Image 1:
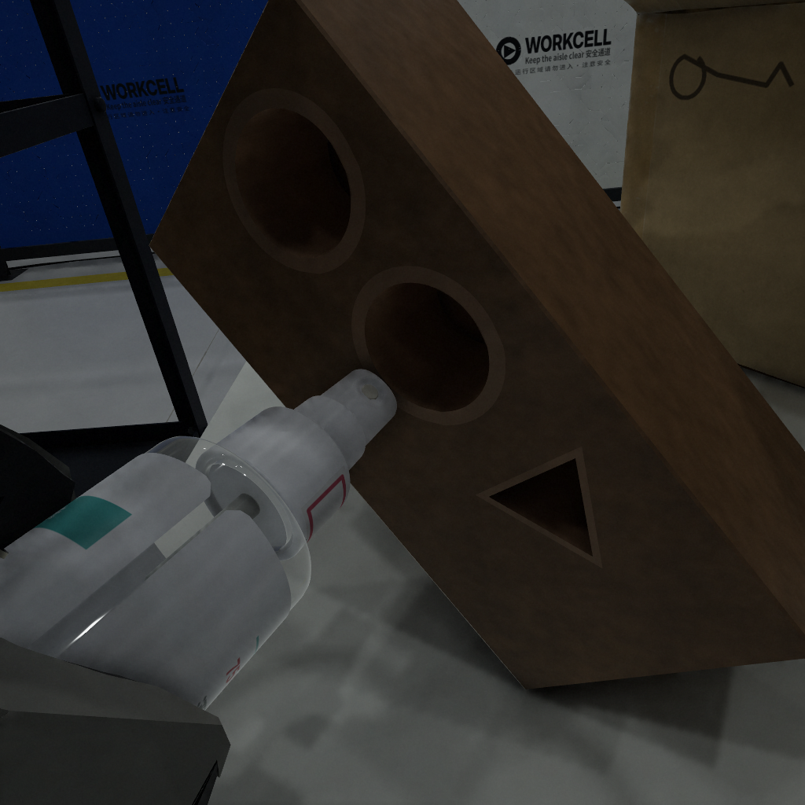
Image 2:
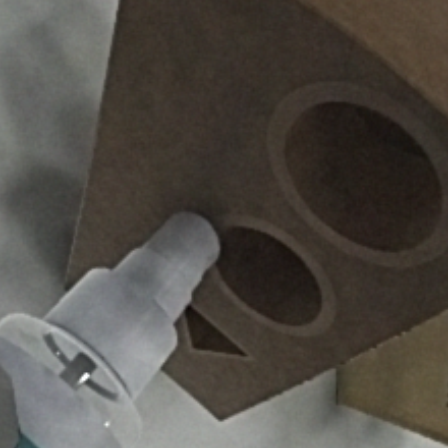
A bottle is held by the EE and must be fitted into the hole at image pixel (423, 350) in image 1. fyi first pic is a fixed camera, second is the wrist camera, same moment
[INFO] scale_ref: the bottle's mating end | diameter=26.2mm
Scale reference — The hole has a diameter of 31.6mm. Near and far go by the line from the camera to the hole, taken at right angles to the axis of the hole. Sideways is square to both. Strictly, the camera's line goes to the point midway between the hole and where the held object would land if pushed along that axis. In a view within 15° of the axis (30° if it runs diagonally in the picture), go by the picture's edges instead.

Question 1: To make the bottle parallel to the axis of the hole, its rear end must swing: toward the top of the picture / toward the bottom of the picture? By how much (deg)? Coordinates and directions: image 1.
0°
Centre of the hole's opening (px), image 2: [265, 278]
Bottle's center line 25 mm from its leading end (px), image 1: [308, 451]
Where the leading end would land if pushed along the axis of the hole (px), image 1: [377, 389]
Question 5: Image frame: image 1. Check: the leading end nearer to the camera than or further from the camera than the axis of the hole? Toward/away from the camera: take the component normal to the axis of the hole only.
Further
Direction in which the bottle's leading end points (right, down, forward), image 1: [0.52, -0.50, 0.69]
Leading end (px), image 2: [197, 233]
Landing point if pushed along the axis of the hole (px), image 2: [202, 227]
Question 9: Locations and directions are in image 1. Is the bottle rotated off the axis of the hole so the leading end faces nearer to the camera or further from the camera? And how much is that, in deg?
1° nearer
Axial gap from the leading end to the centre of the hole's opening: 2 mm
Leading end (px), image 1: [372, 393]
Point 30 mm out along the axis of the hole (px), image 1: [345, 419]
